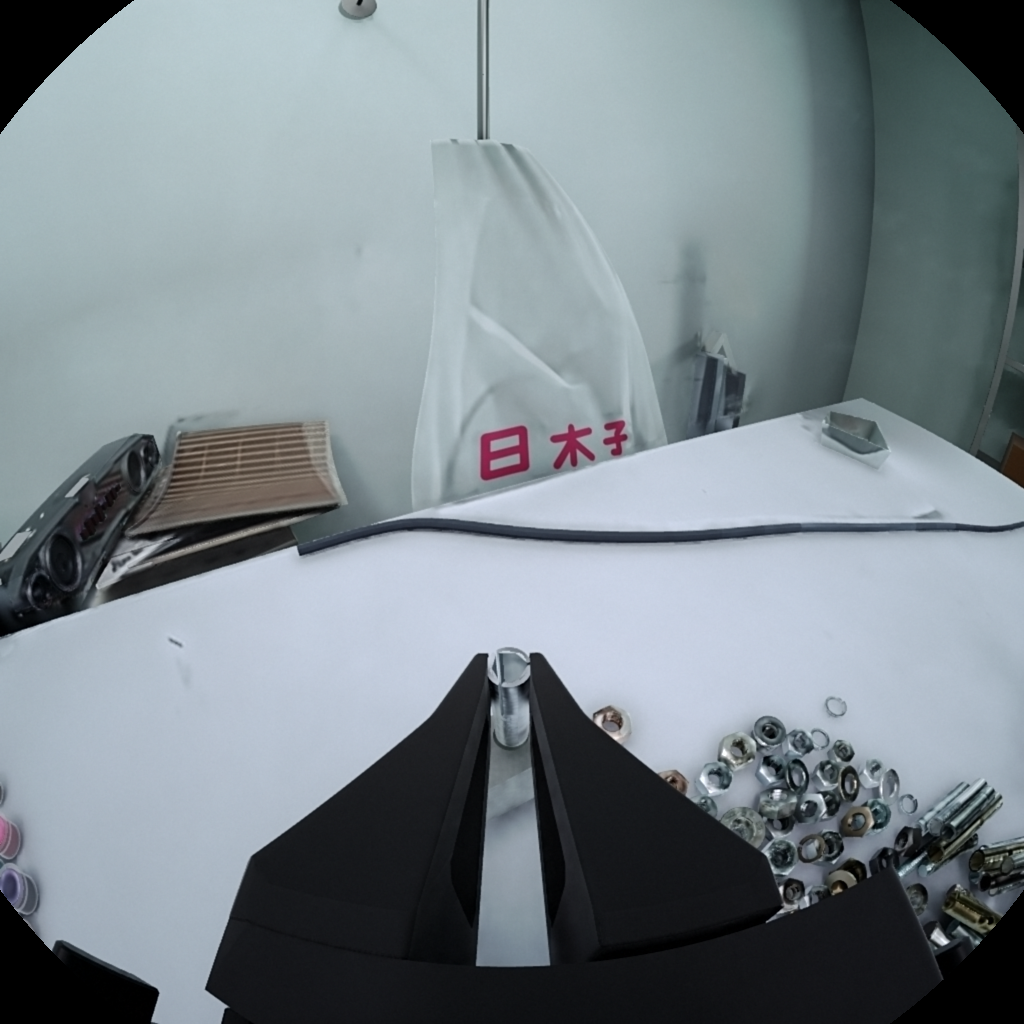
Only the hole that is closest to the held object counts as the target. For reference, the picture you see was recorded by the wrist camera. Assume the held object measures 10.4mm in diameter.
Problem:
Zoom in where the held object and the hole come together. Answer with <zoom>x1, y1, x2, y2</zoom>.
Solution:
<zoom>440, 640, 610, 810</zoom>
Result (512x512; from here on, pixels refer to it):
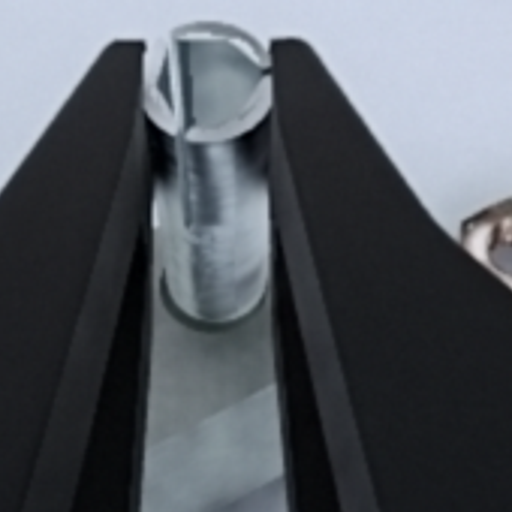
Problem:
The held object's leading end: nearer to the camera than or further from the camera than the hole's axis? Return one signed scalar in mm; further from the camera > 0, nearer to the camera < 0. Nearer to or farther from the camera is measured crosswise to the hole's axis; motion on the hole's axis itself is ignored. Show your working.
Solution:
Leading end at [216, 276], hole at [213, 286]
Gap along the axis ≈ 7.5 mm
Pushed straight in, it lands at [217, 306]
Its miss has a component of 20.2 px nearer to the camera
Scale that way ≈ 7.77 px/mm
Offset = 20.2 / 7.77 = 2.6 mm
Answer: -2.6
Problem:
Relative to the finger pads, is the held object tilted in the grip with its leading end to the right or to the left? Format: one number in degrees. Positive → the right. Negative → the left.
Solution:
0
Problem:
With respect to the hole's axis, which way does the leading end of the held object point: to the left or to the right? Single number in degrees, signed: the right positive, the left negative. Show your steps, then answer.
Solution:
Leading end at [216, 276]
30 mm back along its center line: [211, 167]
If it were straight, that would be at [215, 120]
The difference has a component of 4.6 px to the left
At about 11.53 px/mm, that's 4.6 / 11.53 = 0.4 mm
Its top leans asin(0.4 / 30) = 1° that way, so its leading end points to the right
Answer: +1
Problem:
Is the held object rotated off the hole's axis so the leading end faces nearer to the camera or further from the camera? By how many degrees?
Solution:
Further, 9°
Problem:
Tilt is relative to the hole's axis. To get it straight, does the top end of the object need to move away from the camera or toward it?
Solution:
Away
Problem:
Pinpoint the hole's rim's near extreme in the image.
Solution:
[213, 333]
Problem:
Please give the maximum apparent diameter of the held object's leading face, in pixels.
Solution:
100 px
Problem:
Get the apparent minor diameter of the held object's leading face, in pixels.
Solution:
90 px
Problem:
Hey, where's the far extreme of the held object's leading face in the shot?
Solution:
[215, 231]
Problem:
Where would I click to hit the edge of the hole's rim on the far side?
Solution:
[212, 241]
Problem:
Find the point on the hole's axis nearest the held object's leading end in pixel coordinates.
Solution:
[212, 255]
